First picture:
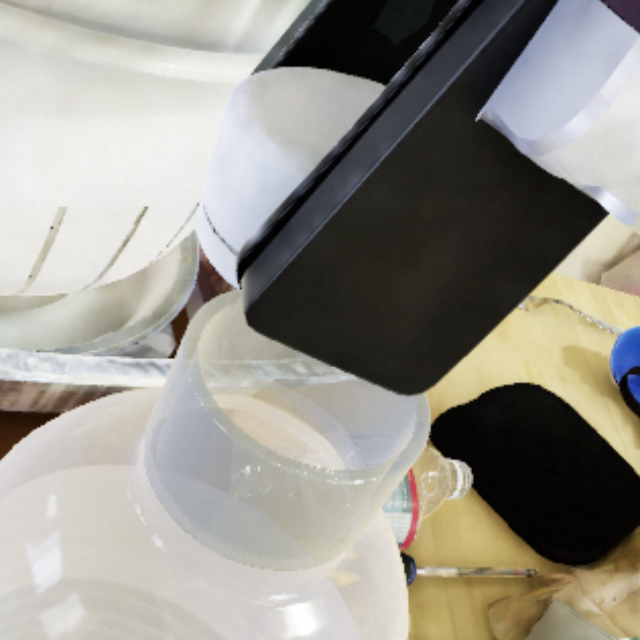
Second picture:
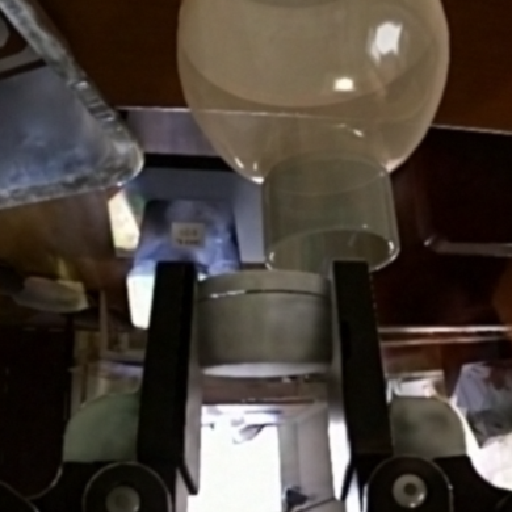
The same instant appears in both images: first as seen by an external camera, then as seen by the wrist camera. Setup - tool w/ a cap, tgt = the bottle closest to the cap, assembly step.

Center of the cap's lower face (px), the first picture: (316,246)
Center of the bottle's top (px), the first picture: (312,375)
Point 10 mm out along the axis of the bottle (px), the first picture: (352,302)
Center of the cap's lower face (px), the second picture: (262,287)
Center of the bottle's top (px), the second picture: (331,256)
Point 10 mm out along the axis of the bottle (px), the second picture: (336,306)
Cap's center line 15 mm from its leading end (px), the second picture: (264,368)
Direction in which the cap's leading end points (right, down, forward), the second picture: [-0.04, -0.94, 0.34]
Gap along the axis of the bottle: 5.9 mm
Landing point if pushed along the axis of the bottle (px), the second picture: (261,258)
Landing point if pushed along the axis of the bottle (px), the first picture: (296,287)
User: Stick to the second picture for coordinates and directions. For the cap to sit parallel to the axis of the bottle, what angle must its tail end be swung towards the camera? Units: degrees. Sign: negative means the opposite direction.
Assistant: 6.2
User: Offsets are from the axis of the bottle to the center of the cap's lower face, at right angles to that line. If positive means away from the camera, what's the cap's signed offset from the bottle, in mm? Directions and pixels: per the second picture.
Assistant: -1.1 mm
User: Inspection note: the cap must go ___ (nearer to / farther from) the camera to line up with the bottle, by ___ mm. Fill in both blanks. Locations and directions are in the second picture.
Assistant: Farther from, 1.1 mm
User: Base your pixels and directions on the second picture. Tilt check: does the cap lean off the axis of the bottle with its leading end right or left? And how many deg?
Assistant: Right, 1.1°
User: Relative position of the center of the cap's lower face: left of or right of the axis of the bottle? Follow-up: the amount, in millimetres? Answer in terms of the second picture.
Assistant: Left, 13.4 mm
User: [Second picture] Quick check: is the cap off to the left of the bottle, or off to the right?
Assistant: It's off to the left.
